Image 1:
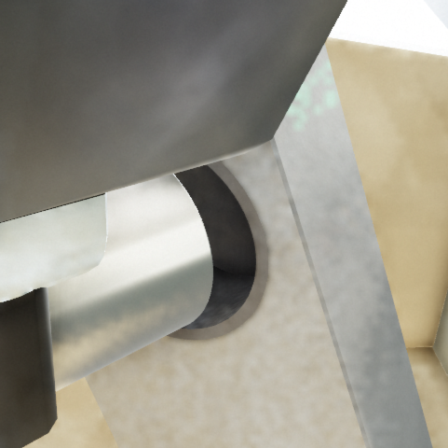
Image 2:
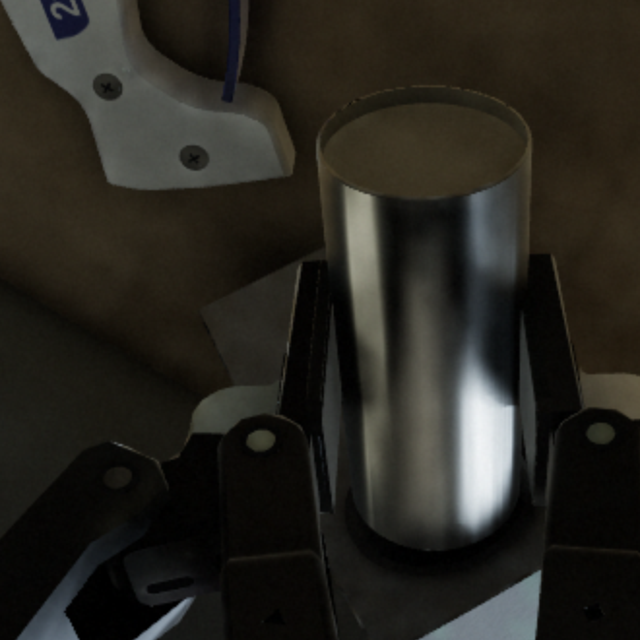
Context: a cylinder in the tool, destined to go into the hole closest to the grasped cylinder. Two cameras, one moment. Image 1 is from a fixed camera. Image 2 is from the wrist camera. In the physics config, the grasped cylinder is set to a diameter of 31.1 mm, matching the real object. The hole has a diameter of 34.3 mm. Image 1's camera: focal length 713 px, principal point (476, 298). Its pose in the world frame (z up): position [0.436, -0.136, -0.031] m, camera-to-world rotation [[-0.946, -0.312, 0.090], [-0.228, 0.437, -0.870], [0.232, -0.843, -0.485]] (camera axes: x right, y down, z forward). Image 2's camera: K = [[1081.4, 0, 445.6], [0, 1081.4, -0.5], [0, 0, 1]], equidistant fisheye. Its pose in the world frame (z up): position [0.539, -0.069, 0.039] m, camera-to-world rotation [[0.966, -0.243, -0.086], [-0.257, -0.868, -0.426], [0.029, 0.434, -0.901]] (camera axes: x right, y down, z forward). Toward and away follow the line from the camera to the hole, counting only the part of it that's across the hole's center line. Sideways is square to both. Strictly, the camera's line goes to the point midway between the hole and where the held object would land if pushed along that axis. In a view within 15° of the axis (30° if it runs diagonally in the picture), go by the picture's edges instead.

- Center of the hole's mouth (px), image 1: (161, 238)
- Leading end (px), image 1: (140, 237)
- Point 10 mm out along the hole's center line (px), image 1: (121, 261)
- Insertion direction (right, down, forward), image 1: [0.23, -0.44, 0.87]
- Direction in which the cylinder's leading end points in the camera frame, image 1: [0.45, -0.37, 0.81]
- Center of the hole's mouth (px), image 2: (441, 493)
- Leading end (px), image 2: (435, 485)
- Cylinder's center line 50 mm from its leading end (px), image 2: (428, 284)
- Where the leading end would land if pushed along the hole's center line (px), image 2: (442, 501)
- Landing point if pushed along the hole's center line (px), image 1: (159, 226)

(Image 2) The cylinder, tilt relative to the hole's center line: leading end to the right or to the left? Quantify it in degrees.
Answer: Left, 14 degrees

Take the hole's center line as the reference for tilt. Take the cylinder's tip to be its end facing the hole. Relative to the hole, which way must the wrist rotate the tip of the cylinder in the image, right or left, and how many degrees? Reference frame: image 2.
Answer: Right, 14 degrees

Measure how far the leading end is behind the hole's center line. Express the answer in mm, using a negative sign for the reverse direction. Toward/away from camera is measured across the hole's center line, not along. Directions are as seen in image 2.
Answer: -2.1

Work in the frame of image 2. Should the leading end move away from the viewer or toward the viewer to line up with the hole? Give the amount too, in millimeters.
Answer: Away, 2.1 mm
